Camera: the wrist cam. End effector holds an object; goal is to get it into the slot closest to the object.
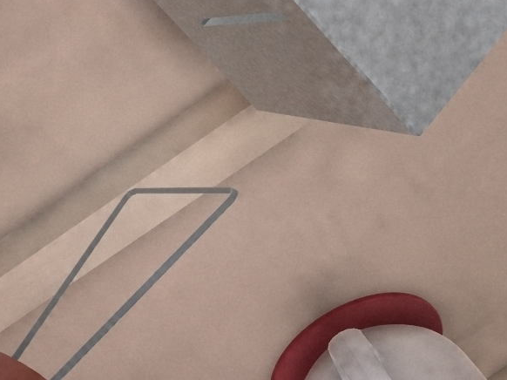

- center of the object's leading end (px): [180, 188]
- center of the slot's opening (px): [237, 19]
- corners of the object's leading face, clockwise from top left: [131, 187], [238, 184], [242, 189], [135, 190]
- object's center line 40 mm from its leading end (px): [61, 340]
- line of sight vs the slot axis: 70.2 deg
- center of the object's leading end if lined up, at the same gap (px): [126, 140]
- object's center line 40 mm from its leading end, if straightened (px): [52, 334]
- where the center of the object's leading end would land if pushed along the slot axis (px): [292, 61]
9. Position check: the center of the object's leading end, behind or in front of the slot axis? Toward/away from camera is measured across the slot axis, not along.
in front
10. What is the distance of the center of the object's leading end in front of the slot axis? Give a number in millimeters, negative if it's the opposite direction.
2.9
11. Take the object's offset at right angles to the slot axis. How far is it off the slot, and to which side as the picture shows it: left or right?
15.3 mm to the right
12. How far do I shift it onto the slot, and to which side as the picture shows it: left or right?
15.3 mm to the left
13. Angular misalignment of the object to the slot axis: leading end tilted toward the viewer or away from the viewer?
away
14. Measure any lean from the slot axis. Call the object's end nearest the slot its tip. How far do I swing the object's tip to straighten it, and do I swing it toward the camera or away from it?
15.6°, toward the camera
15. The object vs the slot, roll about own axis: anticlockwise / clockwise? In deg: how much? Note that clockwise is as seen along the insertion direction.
clockwise, 1.1 deg
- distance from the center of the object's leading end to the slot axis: 15.6 mm
